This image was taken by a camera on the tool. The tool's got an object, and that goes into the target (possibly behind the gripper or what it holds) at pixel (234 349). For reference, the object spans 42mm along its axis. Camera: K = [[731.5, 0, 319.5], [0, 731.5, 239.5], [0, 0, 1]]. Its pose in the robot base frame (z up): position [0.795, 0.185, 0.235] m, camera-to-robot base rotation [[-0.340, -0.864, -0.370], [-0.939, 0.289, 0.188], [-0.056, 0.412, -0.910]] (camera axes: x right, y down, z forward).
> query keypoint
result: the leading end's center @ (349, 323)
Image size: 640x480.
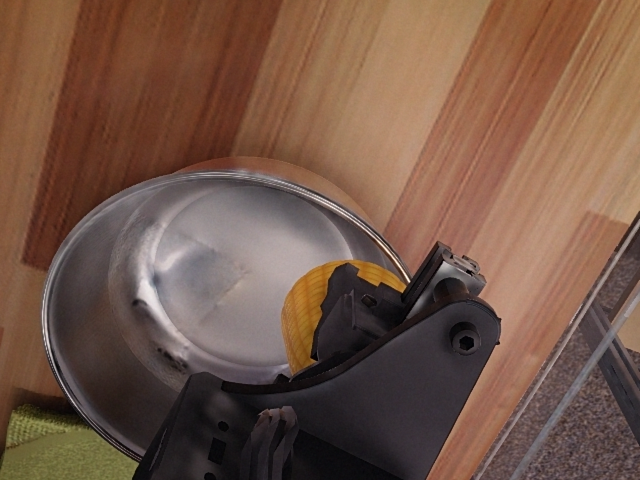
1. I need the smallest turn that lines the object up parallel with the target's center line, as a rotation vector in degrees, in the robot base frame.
[-2, -4, 0]

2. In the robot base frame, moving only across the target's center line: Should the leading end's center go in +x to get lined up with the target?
yes

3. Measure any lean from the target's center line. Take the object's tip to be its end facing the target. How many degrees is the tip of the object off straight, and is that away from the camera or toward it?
5°, away from the camera

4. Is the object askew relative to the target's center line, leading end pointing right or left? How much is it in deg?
1° right

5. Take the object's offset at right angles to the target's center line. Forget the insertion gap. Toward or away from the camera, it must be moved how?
Away from the camera

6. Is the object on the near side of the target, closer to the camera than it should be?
Yes

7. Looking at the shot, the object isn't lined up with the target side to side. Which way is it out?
Right

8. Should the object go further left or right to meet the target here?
left

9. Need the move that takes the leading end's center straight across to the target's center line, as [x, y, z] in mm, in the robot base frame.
[1.3, 36.8, 0.0]

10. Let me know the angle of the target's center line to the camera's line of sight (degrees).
34

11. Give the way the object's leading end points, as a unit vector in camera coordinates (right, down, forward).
[0.05, -0.34, 0.94]

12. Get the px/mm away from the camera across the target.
2.8

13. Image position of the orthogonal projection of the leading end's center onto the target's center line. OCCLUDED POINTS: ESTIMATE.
(233, 352)

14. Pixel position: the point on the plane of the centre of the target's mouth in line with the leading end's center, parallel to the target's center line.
(349, 321)
